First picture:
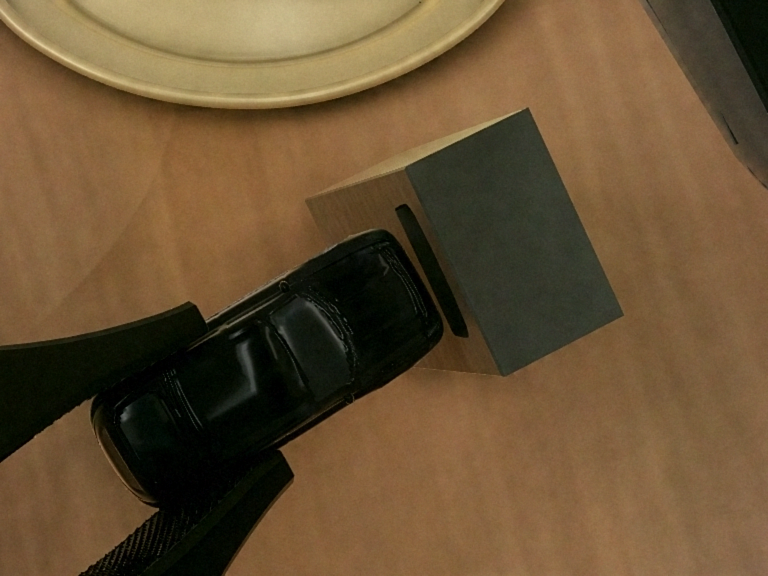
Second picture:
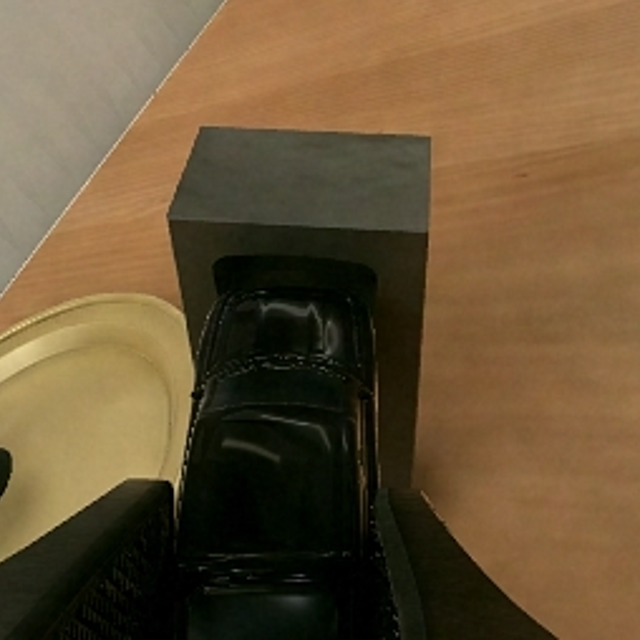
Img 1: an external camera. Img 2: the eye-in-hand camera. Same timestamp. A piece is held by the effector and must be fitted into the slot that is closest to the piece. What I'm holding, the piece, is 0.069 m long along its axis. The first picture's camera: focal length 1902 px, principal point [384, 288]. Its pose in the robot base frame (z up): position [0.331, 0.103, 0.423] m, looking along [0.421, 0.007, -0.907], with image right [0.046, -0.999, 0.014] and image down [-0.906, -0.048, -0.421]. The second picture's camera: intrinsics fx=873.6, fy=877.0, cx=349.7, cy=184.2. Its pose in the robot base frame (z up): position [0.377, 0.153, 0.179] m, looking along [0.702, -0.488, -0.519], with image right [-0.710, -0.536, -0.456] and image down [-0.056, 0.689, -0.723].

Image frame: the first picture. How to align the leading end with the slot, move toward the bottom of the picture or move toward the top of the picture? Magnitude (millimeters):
down, 0.1 mm
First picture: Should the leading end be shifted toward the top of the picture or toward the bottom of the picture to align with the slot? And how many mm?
down, 0.1 mm
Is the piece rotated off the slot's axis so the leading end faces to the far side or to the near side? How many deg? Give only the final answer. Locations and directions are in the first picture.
near side, 6.8°
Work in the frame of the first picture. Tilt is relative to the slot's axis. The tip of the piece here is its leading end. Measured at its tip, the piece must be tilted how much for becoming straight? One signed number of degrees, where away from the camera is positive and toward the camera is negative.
+6.8°
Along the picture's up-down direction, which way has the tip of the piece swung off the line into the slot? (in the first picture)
Upward
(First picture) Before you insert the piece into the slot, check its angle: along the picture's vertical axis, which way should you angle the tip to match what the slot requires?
Down
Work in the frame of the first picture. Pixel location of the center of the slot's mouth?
[432, 271]
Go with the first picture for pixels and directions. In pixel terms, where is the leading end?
[420, 276]
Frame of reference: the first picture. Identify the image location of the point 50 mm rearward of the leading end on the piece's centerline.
[195, 410]
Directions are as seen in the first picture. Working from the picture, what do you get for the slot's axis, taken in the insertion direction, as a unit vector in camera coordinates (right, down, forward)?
[0.87, -0.43, 0.21]
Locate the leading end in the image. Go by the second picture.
[292, 294]
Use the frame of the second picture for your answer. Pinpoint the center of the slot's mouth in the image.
[295, 284]
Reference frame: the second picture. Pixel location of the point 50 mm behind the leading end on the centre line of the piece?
[273, 600]
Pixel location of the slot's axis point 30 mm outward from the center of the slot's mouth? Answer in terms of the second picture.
[267, 429]
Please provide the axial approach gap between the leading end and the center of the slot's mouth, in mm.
2.8 mm
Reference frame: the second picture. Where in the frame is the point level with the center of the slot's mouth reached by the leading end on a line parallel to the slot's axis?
[294, 282]
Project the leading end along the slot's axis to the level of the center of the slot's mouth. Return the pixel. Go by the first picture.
[433, 270]
